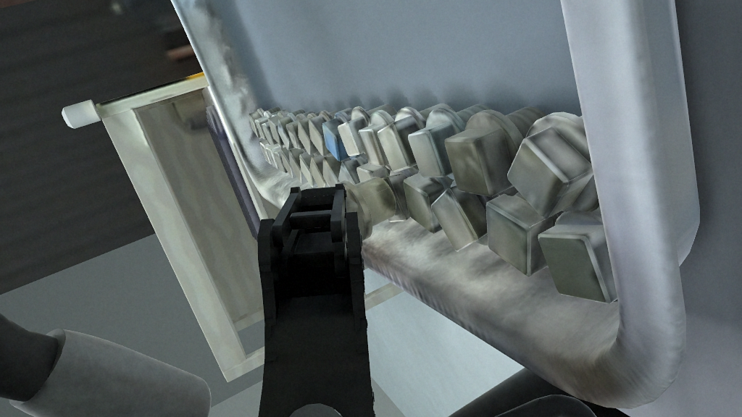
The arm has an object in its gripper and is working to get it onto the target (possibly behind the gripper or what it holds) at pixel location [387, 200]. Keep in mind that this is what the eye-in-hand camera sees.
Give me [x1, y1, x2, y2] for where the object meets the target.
[320, 150, 430, 260]
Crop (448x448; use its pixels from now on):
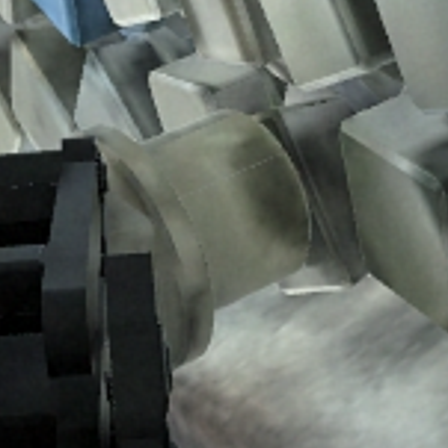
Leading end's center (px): (261, 189)
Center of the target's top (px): (275, 207)
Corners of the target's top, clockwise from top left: (208, 130), (272, 108), (348, 292), (277, 298)
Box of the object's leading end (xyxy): [209, 105, 317, 272]
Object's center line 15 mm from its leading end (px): (146, 241)
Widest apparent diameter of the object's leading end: 180 px
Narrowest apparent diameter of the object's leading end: 86 px
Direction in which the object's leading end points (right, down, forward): [0.82, -0.37, 0.44]
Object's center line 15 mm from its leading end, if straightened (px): (139, 242)
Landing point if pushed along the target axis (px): (276, 183)
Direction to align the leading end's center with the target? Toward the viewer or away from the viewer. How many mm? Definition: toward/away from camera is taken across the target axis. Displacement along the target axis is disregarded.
Away, 3 mm
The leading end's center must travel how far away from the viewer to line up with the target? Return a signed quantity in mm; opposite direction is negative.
3
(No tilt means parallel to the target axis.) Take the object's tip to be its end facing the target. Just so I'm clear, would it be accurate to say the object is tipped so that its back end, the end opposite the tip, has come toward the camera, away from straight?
Yes
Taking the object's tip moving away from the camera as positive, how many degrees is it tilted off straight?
8°
